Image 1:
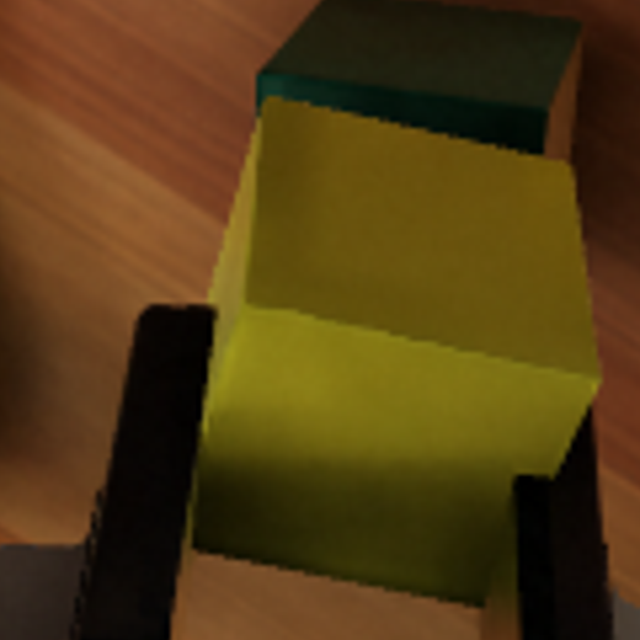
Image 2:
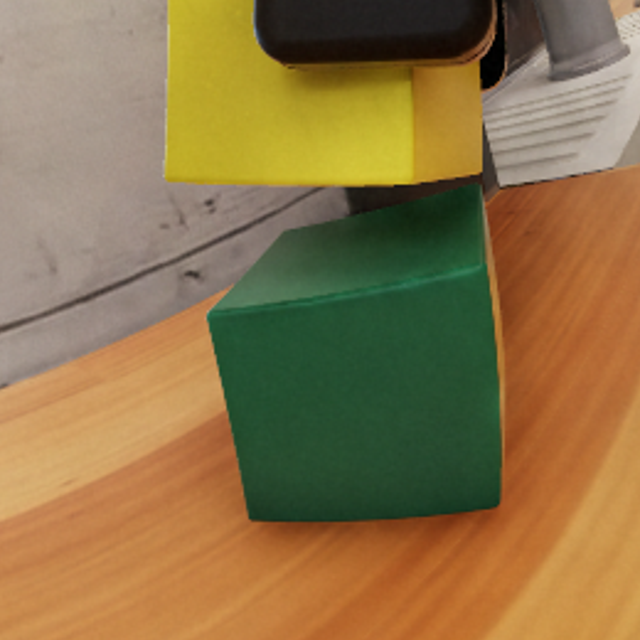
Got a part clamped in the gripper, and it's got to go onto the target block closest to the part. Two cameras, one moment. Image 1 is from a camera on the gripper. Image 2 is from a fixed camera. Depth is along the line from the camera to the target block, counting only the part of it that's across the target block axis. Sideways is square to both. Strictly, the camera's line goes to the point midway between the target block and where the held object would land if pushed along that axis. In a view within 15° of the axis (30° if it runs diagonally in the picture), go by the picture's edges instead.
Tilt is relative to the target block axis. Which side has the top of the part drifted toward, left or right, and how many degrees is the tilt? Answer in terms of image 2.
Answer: Right, 15°
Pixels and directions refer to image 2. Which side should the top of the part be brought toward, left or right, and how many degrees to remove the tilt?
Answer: Left, 15°
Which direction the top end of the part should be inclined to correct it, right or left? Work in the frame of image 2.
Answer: It should be inclined to the left.
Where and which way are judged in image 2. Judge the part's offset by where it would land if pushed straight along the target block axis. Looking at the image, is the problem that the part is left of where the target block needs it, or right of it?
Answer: It's left of it.
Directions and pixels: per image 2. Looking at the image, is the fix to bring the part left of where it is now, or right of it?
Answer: The fix is to bring it right.
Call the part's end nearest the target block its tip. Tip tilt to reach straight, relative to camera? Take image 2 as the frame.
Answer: 10° away from the camera.
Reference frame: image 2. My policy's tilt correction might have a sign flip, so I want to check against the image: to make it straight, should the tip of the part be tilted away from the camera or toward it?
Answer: The tip should be tilted away from the camera.
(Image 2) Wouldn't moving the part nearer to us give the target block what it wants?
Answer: Yes
